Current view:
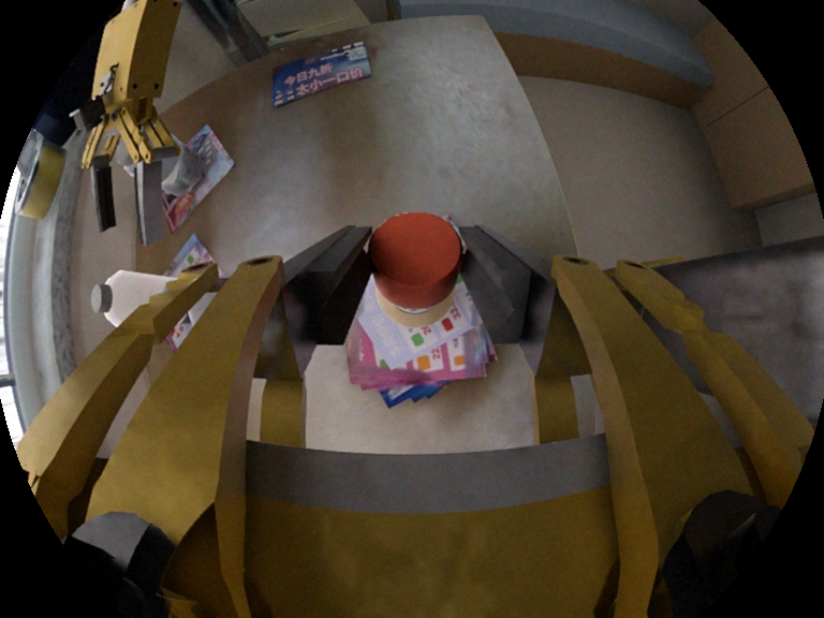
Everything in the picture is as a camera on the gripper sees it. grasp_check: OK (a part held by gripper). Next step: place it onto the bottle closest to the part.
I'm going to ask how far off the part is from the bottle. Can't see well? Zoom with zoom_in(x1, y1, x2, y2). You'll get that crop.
zoom_in(350, 190, 490, 330)
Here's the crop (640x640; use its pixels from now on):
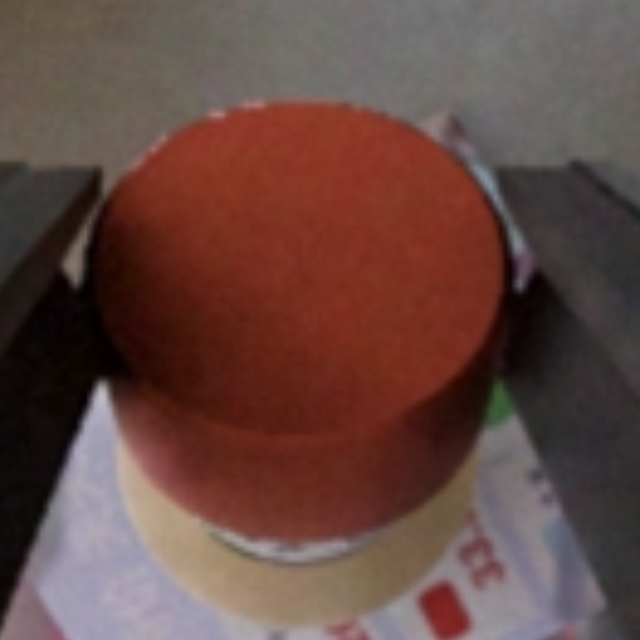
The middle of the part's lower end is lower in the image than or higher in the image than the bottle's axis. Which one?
Higher
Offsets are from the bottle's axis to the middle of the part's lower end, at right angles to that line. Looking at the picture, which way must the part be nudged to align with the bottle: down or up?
Down
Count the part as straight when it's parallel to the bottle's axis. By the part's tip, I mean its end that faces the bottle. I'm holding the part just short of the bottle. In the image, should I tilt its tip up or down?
Up
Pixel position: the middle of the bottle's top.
(298, 419)
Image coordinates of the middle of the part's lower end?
(300, 365)
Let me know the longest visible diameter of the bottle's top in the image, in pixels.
282 px
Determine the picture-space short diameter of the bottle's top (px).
274 px
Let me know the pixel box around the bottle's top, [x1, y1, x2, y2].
[158, 282, 437, 559]
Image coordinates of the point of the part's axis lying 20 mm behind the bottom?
(297, 253)
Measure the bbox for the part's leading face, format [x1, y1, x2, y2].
[107, 211, 492, 543]
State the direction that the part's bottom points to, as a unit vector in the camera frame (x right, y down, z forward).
[0.02, 0.39, 0.92]
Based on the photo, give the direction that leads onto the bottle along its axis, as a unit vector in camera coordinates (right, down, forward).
[0.01, 0.00, 1.00]
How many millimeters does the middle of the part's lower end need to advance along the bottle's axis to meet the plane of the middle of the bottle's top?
Unclear from nearly end-on: probably 17 to 35 mm. A look from the side would help.
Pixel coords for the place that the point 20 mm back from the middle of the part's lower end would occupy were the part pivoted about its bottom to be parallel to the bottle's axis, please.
(301, 334)
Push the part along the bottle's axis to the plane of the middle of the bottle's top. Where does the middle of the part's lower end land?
(299, 400)
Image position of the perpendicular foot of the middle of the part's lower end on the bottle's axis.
(298, 389)
